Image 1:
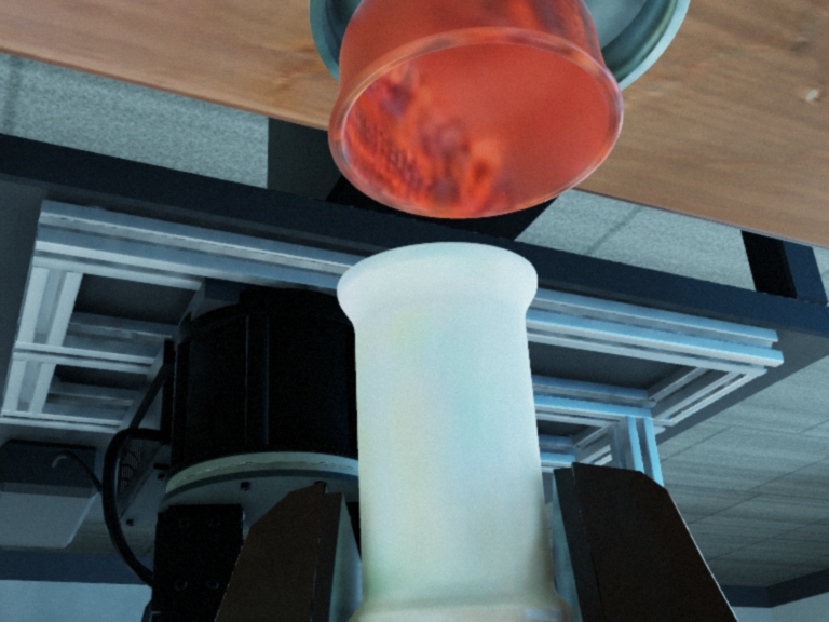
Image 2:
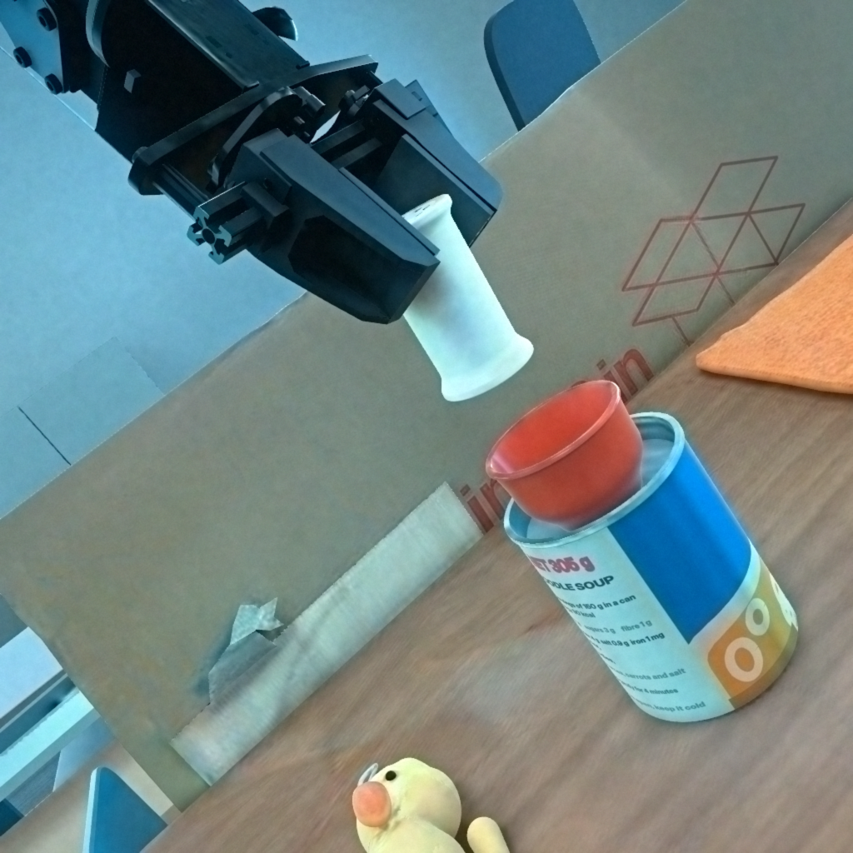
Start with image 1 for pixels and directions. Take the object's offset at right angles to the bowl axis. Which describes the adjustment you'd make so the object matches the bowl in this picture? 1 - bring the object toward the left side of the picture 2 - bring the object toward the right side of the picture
2
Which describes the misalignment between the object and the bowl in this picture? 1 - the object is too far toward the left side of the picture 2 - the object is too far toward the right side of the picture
1
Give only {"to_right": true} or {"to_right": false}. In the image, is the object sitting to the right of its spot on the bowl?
{"to_right": false}
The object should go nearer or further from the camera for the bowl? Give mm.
Further, 0.8 mm.
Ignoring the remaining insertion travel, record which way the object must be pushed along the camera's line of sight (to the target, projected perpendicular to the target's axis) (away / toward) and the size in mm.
Away, 0.8 mm
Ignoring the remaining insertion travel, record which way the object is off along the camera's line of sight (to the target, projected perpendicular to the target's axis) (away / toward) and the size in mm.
Toward, 0.8 mm
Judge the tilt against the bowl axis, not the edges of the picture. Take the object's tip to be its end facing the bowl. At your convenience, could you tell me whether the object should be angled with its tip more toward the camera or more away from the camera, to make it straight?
Away
